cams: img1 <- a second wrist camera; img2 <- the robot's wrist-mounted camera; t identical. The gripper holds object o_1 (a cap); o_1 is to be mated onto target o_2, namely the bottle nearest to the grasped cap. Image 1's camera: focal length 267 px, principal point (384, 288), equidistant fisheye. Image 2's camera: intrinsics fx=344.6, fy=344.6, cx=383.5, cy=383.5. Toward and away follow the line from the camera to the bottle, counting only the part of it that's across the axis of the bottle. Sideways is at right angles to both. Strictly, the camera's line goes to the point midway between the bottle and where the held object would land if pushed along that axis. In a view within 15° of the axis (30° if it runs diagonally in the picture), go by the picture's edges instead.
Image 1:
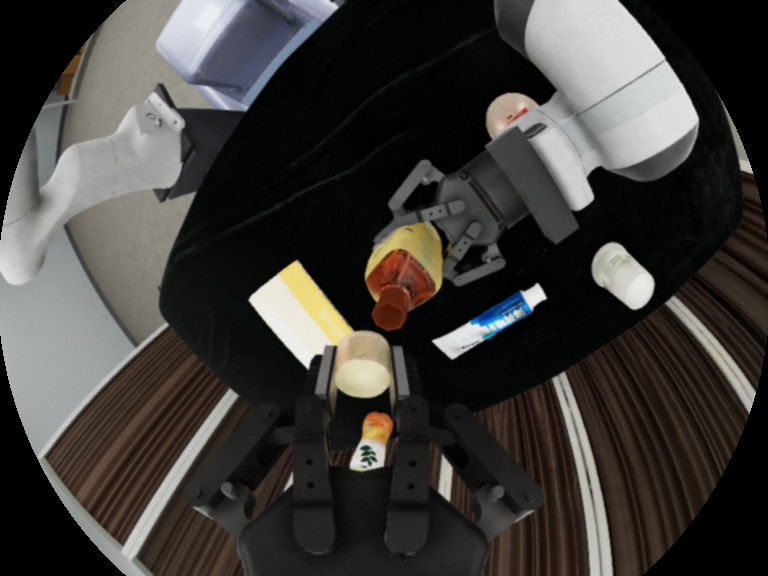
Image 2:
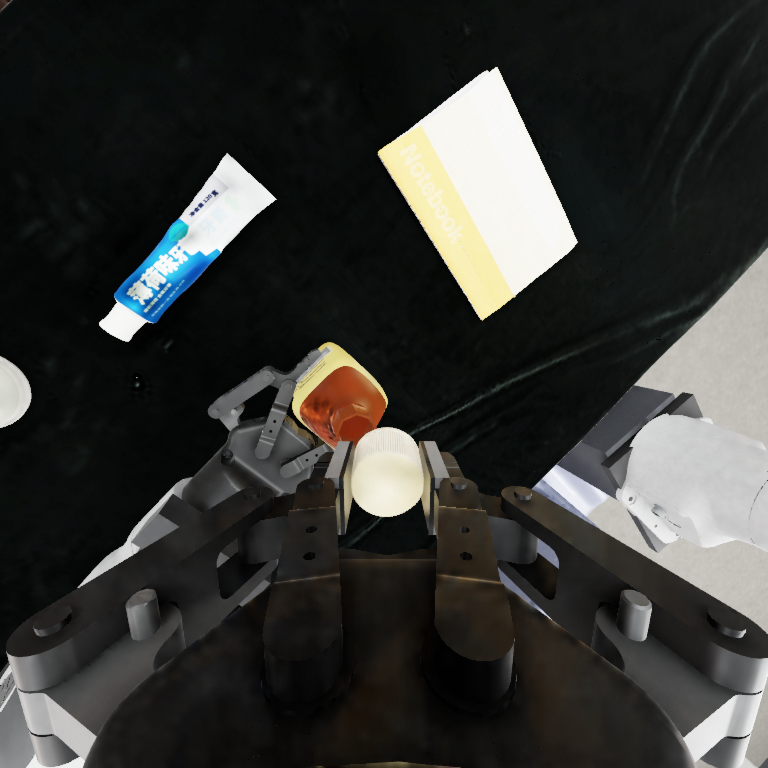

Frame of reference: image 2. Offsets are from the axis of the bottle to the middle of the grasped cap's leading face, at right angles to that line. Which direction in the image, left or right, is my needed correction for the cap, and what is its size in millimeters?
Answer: Left, 8 mm

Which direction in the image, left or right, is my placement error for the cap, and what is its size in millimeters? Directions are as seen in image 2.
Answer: Right, 8 mm

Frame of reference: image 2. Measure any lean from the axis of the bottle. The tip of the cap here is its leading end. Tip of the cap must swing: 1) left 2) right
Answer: 1

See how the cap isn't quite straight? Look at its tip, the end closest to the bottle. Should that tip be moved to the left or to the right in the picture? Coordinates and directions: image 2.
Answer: Left

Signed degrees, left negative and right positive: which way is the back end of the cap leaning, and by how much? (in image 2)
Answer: -14°
